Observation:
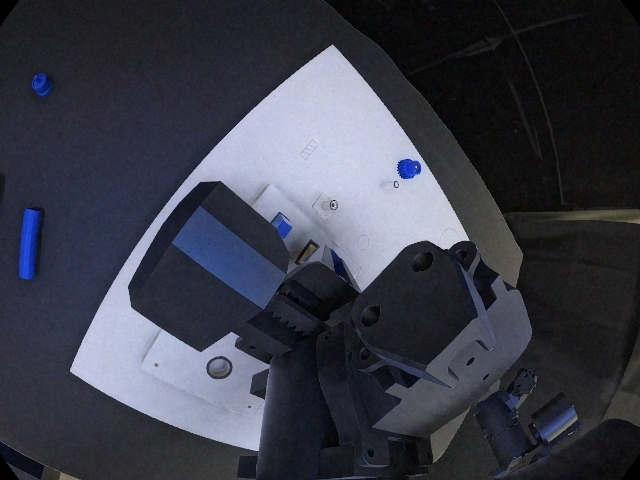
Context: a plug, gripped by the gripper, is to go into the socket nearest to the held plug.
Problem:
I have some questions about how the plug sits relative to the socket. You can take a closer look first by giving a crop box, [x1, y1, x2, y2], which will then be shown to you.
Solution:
[250, 210, 350, 310]
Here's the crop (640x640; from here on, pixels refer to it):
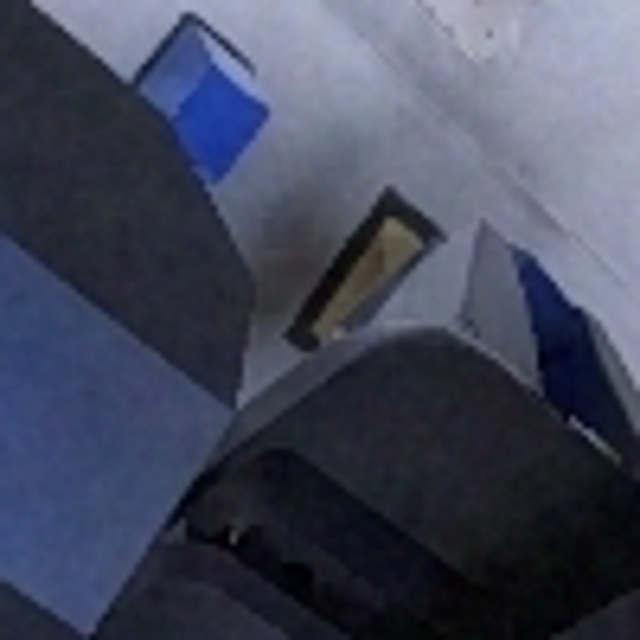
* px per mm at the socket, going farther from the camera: 6.8
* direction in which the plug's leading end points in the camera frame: [-0.38, -0.17, 0.91]
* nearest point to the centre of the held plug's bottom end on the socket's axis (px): [416, 305]
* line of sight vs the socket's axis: 30 deg
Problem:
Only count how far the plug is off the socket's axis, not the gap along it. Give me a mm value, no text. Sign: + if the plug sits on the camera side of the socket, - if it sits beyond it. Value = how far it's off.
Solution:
1.6
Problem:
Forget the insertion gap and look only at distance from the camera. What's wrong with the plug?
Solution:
Too close to the camera.
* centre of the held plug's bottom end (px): [405, 302]
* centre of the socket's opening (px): [375, 294]
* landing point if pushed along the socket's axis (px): [365, 291]
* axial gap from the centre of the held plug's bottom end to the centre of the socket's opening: 10.5 mm
